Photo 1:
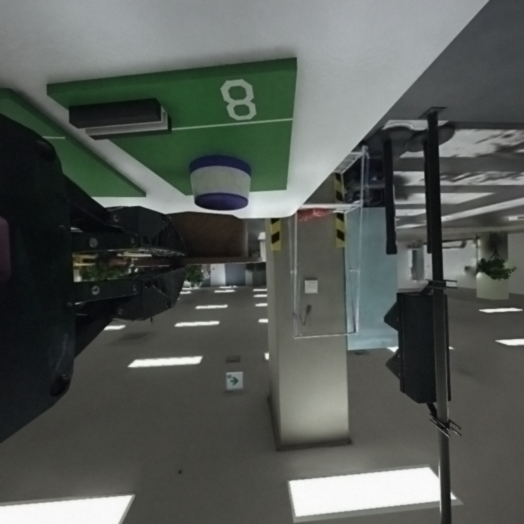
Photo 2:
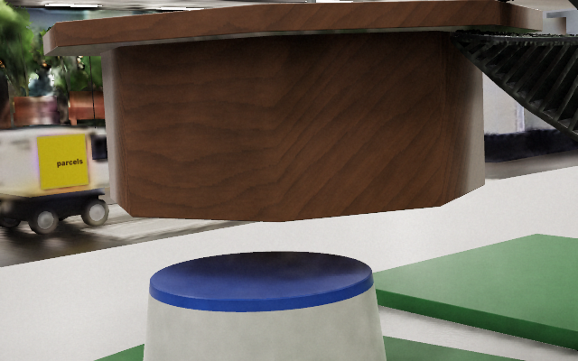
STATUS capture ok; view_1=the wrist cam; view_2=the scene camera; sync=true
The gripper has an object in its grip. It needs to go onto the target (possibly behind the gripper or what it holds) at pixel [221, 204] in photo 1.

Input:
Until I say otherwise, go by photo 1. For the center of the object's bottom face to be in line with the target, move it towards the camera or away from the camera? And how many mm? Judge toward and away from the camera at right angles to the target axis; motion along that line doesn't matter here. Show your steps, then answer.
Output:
Photo 1: leading end at (199, 222), target at (221, 204)
Photo 2: leading end at (294, 192), target at (261, 272)
Let g be the gap along the axis, d the offset away from photo 1's camera, and s the offset to the right in photo 1
s ≈ -25.4 mm
In photo 1 it looks 21.9 mm out along the axis: 0.96 g + 0.27 d + 0.01 s = 21.9
In photo 2 it looks 10.9 mm across the axis (right is positive): -0.52 d - 0.85 s = 10.9
Solving: g = 17.3 mm, d = 20.6 mm
Answer: 20.6 mm towards
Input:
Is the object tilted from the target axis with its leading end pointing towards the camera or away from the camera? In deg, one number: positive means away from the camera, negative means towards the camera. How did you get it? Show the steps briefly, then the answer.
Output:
If it were straight, the object would be seen about 79° from end-on
It's seen about 79° from end-on
Its rear end leans 79 - 79 = 0°
Answer: 0
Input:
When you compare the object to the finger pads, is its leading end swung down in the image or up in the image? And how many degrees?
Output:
88 degrees up
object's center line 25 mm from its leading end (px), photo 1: (200, 243)
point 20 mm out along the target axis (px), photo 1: (222, 221)
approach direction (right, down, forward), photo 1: [-0.03, -1.00, 0.01]
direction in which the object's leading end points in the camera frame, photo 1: [-0.04, -1.00, 0.00]
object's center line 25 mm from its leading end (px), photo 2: (291, 108)
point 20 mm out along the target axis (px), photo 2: (258, 197)
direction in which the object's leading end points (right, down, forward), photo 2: [0.05, 0.99, 0.11]
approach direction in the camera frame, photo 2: [0.04, 0.99, 0.11]
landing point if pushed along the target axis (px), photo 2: (296, 248)
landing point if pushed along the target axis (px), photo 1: (199, 208)
